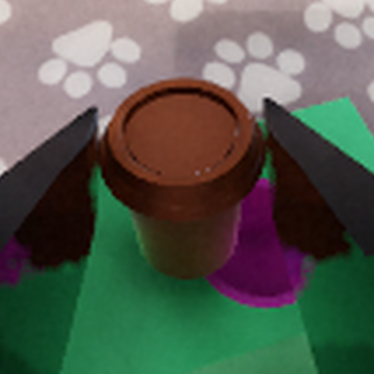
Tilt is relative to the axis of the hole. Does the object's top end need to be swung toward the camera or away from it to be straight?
The top end needs to be swung toward the camera.

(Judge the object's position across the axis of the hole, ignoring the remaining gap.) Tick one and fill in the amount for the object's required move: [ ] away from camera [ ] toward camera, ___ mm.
Away from camera, 1.8 mm

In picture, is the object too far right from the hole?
No

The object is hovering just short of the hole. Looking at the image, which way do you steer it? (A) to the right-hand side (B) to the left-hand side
A

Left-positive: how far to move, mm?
-15.0 mm
